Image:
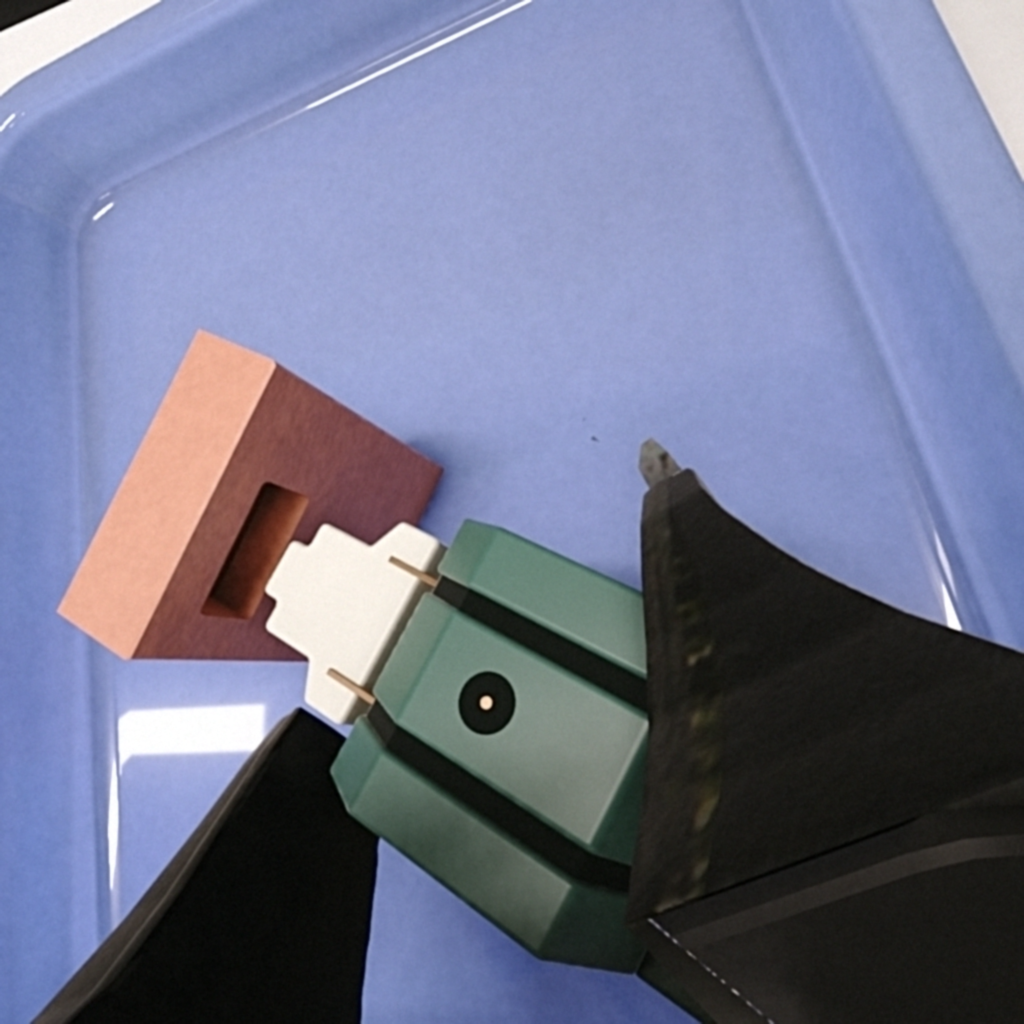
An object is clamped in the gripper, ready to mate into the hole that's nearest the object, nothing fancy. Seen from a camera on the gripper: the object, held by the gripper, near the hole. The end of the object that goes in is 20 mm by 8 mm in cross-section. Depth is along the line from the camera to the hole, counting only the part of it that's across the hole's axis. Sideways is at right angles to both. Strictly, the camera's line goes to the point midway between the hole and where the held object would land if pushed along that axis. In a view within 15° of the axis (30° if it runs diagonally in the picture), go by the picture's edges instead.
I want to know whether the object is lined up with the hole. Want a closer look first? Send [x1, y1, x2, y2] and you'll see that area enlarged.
[130, 250, 760, 880]
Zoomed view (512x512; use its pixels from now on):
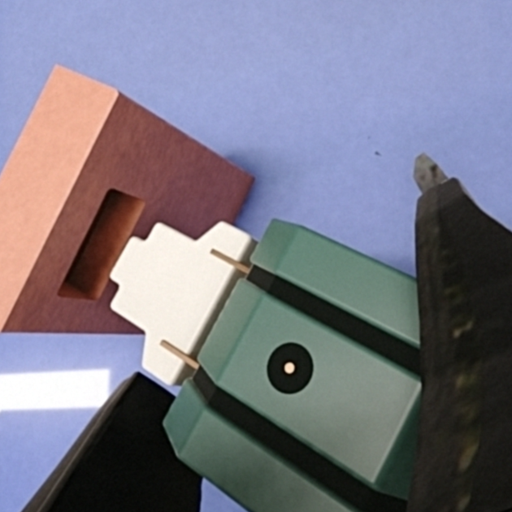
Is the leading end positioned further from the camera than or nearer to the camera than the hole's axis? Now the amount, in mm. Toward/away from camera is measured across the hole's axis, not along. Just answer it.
Nearer, 3 mm
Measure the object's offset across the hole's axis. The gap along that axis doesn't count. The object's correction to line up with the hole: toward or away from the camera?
Away
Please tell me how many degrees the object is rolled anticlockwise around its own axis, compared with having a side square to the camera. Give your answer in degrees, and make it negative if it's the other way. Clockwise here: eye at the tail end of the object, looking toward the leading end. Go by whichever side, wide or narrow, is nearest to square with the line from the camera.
+6
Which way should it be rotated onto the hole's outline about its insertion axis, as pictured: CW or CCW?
CCW
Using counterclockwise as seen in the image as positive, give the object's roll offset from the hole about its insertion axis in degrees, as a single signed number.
-5
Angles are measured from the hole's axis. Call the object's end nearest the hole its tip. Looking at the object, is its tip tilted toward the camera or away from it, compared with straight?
away
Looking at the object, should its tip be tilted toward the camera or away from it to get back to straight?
toward
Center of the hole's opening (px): (103, 246)
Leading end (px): (131, 260)
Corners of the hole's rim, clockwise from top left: (109, 187), (146, 201), (98, 300), (55, 296)
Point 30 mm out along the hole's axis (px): (207, 304)
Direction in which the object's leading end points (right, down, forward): [-0.82, -0.36, 0.45]
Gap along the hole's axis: 10 mm
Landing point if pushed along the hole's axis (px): (97, 241)
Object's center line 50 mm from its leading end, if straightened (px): (330, 372)
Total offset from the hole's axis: 3 mm
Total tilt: 5°
